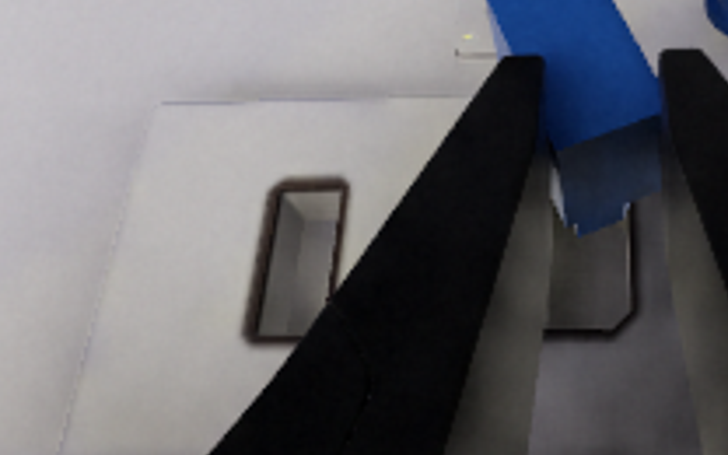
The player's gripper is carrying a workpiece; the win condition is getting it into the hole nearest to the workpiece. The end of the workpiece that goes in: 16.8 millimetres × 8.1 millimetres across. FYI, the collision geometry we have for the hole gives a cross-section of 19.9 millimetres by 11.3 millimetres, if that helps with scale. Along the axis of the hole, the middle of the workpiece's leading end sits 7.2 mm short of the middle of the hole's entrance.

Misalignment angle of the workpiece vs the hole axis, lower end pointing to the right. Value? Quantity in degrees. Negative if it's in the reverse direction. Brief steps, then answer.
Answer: Lower end at (582, 169)
20 mm back along its center line: (576, 81)
If it were straight, that would be at (574, 85)
The difference has a component of 1.9 px to the right
At about 9.44 px/mm, that's 1.9 / 9.44 = 0.2 mm
Its back end leans asin(0.2 / 20) = 1° that way, so its lower end points to the left
Final answer: -1
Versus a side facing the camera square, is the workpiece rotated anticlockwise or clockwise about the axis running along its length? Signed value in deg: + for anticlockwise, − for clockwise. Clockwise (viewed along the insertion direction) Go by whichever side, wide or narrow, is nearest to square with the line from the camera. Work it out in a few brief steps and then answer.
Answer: Across its lower end, its midline runs from (553, 180) to (612, 158)
Square to the camera, that would run from (551, 171) to (614, 167)
So it's rolled about 18° anticlockwise
Final answer: 18
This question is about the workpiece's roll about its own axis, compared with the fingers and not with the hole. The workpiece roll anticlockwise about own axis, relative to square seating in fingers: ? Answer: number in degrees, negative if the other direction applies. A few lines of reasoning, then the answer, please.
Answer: Across its lower end, its midline runs from (553, 180) to (612, 158)
Square in the fingers, that would run from (551, 170) to (614, 168)
So it's rolled about 21° anticlockwise
Final answer: 21
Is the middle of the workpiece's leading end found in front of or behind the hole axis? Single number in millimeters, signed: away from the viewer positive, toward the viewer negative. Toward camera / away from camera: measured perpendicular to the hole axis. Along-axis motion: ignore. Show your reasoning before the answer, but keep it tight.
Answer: Lower end at (582, 169), hole at (585, 252)
Gap along the axis ≈ 7.2 mm
Pushed straight in, it lands at (585, 193)
Its miss has a component of 58.7 px away from the viewer
Scale that way ≈ 7.13 px/mm
Offset = 58.7 / 7.13 = 8.2 mm
Final answer: 8.2
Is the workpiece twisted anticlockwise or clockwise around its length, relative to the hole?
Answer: anticlockwise
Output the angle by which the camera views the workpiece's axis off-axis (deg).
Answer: 28 degrees
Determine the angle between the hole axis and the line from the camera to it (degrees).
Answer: 21 degrees
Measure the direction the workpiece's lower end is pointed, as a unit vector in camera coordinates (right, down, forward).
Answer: [0.04, 0.51, 0.86]
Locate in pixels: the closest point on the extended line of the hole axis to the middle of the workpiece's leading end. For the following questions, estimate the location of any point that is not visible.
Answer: (583, 231)
